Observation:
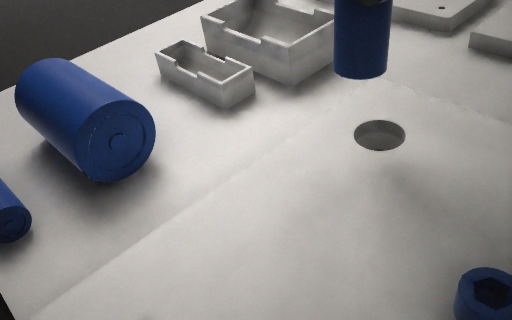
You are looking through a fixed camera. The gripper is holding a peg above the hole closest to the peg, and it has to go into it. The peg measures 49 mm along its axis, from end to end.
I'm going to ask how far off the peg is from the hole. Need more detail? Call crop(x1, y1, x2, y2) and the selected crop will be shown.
crop(250, 0, 490, 240)
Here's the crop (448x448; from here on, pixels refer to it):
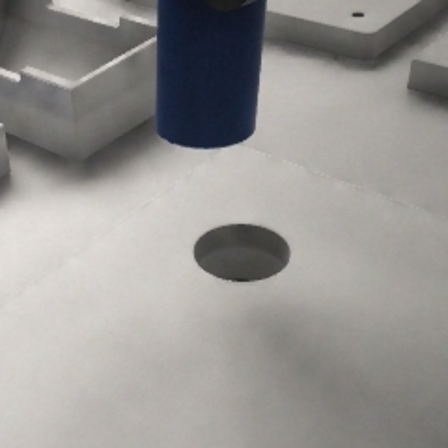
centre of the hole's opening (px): (241, 251)
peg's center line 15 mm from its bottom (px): (209, 40)
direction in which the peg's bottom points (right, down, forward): [0.08, 0.83, 0.56]
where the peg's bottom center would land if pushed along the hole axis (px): (202, 254)
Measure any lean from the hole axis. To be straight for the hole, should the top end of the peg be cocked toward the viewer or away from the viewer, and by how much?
Toward the viewer, 7°
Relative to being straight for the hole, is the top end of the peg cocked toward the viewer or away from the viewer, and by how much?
Away from the viewer, 7°
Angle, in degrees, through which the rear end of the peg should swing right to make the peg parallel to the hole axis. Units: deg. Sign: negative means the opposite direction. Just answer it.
-2
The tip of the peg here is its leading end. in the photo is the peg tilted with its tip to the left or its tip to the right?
left
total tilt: 7 degrees
